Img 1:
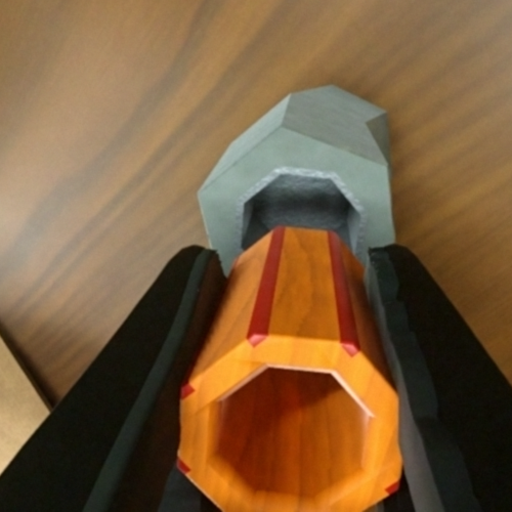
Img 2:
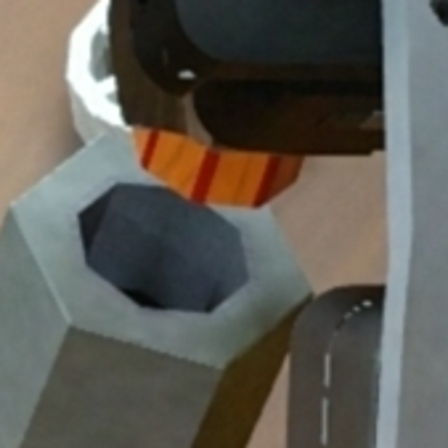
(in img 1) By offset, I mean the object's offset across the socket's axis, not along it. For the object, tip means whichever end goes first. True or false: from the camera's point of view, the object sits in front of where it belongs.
False
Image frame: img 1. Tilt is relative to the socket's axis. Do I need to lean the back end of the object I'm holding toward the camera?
No.
